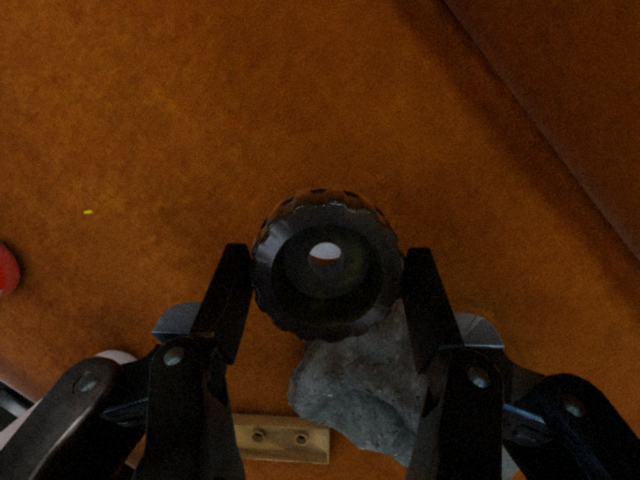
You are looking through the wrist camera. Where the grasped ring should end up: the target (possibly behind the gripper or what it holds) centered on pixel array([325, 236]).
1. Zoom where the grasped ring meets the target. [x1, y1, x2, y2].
[250, 150, 460, 360]
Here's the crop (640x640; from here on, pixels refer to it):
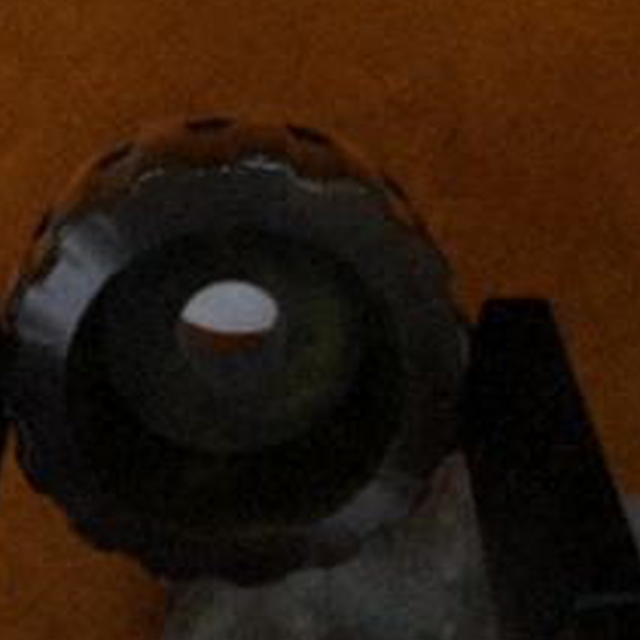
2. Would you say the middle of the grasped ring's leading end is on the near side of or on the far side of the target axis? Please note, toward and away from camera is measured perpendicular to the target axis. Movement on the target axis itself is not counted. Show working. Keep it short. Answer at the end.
Leading end at [228, 303], target at [229, 262]
Gap along the axis ≈ 8.7 mm
Pushed straight on, it lands at [232, 285]
Its miss has a component of 21.2 px to the far side
Scale that way ≈ 5.7 px/mm
Offset = 21.2 / 5.7 = 3.7 mm
Answer: Far side
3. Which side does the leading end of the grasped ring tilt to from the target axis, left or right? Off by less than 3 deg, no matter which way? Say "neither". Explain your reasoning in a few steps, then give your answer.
Leading end at [228, 303]
30 mm back along its center line: [236, 387]
If it were straight, that would be at [209, 390]
The difference has a component of 25.5 px right
At about 8.28 px/mm, that's 25.5 / 8.28 = 3.1 mm
Its tail end leans asin(3.1 / 30) = 6° that way, so its leading end points left
Answer: Left
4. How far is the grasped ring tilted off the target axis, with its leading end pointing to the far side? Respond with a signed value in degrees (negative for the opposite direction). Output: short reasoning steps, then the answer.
Leading end at [228, 303]
30 mm back along its center line: [236, 387]
If it were straight, that would be at [209, 390]
The difference has a component of 8.4 px to the near side
At about 7.44 px/mm, that's 8.4 / 7.44 = 1.1 mm
Its tail end leans asin(1.1 / 30) = 2° that way, so its leading end points to the far side
Answer: 2
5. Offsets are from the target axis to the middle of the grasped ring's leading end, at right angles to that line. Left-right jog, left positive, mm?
1.4 mm
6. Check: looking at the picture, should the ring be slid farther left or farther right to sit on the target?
Farther left
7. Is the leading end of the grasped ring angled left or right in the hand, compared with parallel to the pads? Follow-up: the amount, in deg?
Left, 3 deg
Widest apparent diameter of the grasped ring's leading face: 395 px
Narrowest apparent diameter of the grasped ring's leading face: 370 px
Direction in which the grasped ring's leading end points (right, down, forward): [-0.01, -0.30, 0.95]
